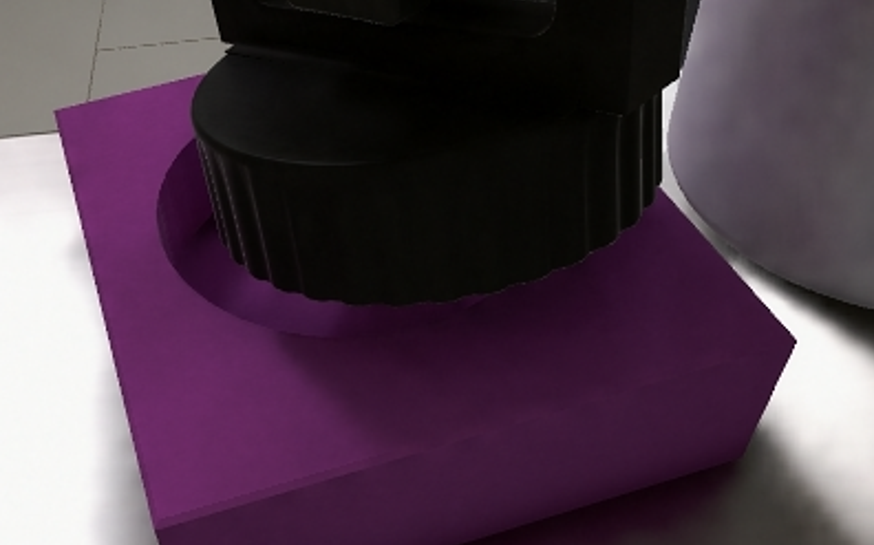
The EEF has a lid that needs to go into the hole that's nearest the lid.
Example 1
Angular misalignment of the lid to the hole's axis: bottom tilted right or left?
right
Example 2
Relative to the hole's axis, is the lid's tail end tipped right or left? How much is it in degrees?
left, 7°
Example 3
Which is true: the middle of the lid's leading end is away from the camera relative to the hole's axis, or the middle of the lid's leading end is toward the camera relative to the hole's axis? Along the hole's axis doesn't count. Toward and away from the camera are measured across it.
toward
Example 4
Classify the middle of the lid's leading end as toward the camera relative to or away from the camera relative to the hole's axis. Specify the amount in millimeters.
toward, 12.7 mm
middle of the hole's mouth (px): (349, 191)
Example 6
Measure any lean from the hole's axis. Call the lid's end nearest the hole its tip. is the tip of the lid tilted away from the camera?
no
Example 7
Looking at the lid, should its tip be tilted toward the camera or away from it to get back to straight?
away
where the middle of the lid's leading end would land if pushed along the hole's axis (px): (427, 238)
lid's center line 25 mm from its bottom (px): (411, 31)
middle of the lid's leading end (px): (429, 184)
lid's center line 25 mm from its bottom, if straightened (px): (434, 44)
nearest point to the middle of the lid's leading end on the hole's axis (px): (347, 138)
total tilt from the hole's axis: 14°
